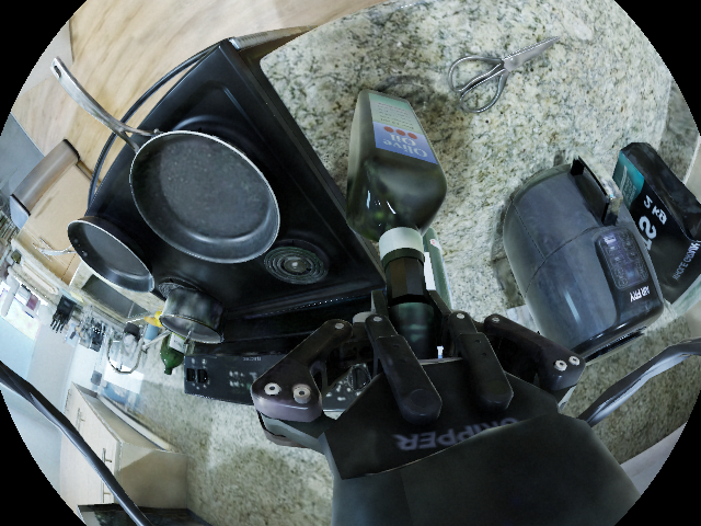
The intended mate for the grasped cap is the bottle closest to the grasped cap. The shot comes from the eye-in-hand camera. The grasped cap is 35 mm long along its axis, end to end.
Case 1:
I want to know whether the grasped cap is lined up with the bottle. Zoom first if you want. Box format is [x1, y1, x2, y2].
[360, 270, 470, 380]
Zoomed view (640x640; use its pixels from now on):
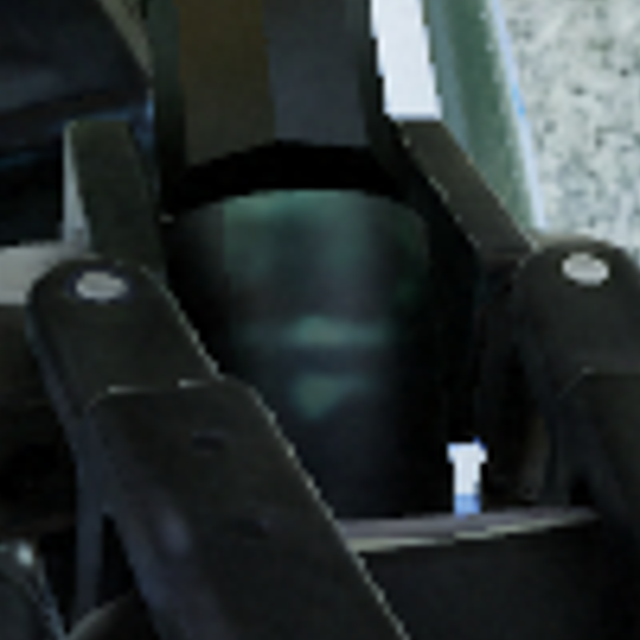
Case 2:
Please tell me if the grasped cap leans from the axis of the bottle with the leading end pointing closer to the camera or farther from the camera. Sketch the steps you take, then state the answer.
If it were straight, the grasped cap would be seen about 65° from end-on
It's seen about 69° from end-on
Its back end leans 69 - 65 = 4° farther from the camera, so its leading end points closer to the camera
So: closer
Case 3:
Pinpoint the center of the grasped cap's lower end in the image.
[279, 249]
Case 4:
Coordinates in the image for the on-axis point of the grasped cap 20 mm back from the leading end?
[294, 433]
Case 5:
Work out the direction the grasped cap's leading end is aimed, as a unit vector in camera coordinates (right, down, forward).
[0.01, -0.84, 0.54]
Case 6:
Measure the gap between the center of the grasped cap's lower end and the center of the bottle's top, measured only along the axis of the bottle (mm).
5.8 mm
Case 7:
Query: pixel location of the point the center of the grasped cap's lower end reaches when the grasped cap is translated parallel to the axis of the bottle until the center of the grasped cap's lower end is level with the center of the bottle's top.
[274, 200]
